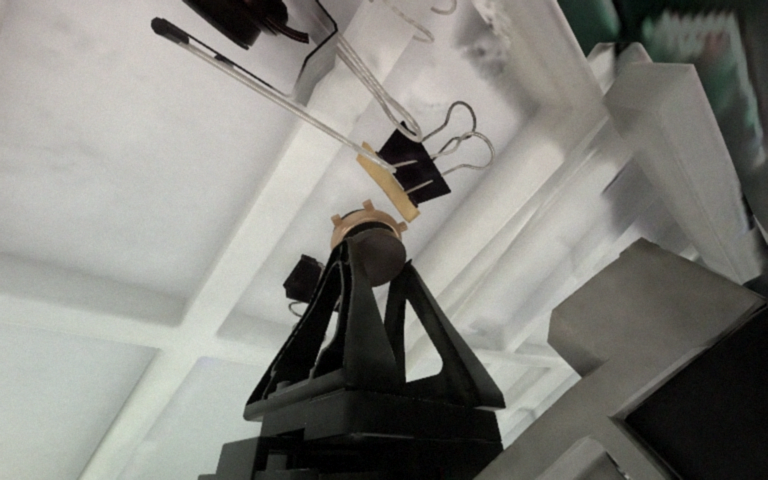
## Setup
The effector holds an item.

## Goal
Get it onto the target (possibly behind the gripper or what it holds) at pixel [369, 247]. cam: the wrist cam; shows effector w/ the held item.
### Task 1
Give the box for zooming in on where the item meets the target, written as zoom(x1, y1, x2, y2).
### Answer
zoom(300, 190, 420, 310)
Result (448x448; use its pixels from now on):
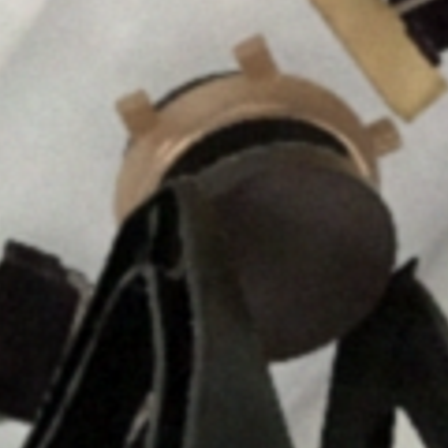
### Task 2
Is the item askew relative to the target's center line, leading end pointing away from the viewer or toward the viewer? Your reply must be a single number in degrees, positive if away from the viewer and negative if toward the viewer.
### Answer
-1
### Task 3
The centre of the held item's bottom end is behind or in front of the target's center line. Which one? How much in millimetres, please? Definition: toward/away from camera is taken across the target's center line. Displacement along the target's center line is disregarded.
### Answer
in front, 2.3 mm
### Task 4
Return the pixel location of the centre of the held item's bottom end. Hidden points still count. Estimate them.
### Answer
(269, 243)
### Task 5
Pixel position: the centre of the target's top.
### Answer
(258, 215)
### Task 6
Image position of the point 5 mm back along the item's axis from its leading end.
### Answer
(278, 264)
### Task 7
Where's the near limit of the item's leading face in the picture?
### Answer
(228, 155)
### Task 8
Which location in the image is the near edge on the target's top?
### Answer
(211, 115)
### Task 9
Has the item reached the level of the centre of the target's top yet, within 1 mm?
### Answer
no
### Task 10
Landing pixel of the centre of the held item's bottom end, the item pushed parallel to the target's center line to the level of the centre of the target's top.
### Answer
(251, 205)
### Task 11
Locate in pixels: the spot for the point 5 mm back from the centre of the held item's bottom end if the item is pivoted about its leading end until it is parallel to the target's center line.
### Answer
(278, 264)
